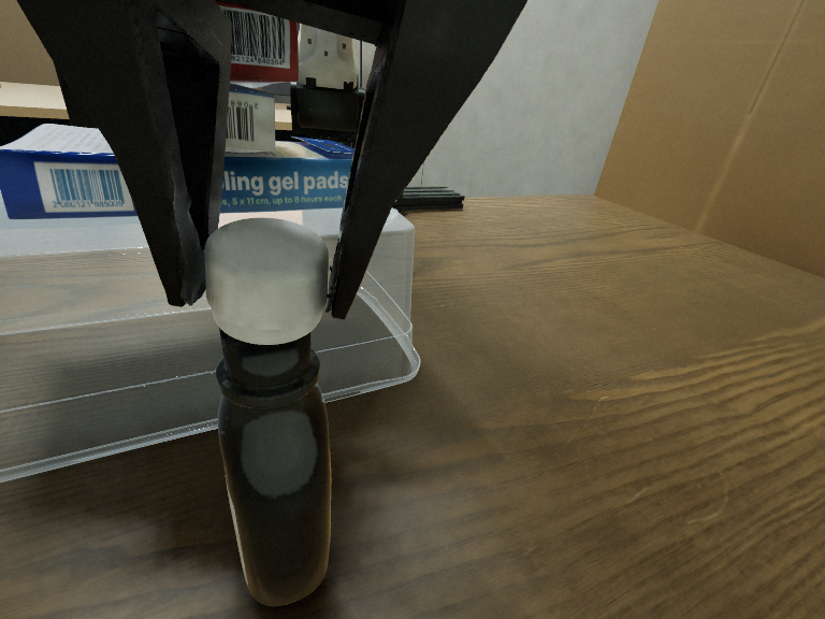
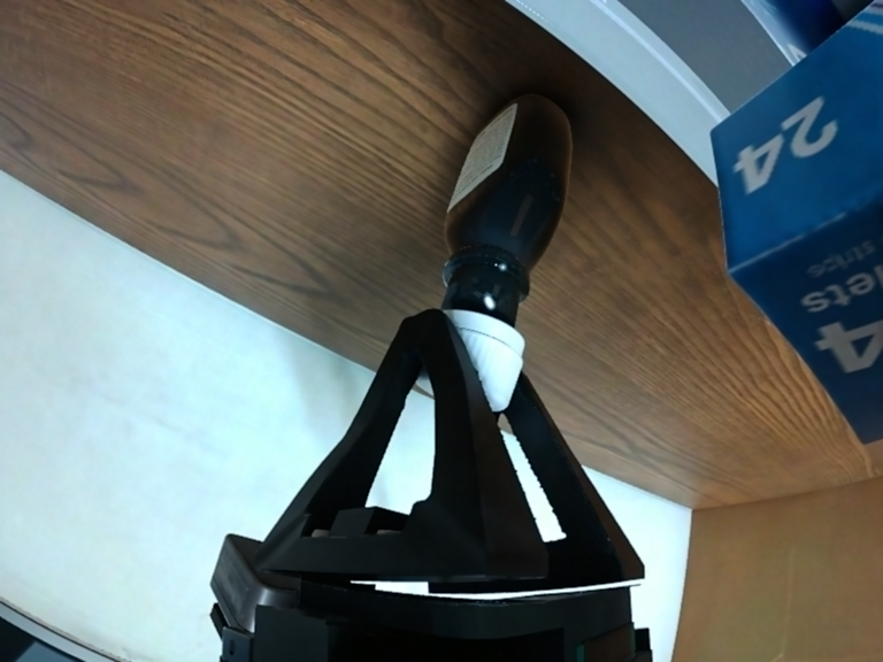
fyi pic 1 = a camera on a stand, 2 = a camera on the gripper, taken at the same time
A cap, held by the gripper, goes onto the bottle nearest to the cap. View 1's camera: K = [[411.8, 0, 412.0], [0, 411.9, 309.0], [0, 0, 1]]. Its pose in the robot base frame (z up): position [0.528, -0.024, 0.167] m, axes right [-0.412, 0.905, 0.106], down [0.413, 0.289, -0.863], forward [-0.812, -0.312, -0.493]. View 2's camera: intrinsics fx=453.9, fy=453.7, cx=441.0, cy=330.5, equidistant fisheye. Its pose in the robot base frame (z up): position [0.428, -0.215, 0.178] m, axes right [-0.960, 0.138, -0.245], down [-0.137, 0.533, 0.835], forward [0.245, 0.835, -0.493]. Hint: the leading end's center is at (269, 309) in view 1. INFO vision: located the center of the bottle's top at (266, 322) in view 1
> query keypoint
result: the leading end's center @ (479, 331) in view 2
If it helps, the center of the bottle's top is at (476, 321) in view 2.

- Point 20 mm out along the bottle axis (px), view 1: (260, 256)
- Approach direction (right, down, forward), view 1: [-0.11, 0.86, 0.49]
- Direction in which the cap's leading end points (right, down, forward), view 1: [-0.21, 0.77, 0.61]
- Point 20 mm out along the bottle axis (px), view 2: (462, 377)
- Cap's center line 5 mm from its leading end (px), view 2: (474, 346)
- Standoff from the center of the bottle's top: 4 mm
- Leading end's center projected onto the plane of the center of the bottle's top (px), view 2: (481, 321)
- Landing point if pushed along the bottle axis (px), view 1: (270, 319)
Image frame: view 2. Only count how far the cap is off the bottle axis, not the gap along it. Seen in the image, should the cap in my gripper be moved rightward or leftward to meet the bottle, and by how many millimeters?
Leftward, 2 mm
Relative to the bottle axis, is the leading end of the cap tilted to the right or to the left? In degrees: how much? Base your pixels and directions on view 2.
Right, 3°
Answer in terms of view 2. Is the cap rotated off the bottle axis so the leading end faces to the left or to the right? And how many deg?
Right, 3°
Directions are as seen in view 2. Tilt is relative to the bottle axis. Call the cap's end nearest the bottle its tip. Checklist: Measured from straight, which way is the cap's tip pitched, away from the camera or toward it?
The tip is pitched 10° toward the camera.
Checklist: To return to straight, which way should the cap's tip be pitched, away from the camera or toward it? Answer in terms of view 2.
The tip should be pitched 10° away from the camera.
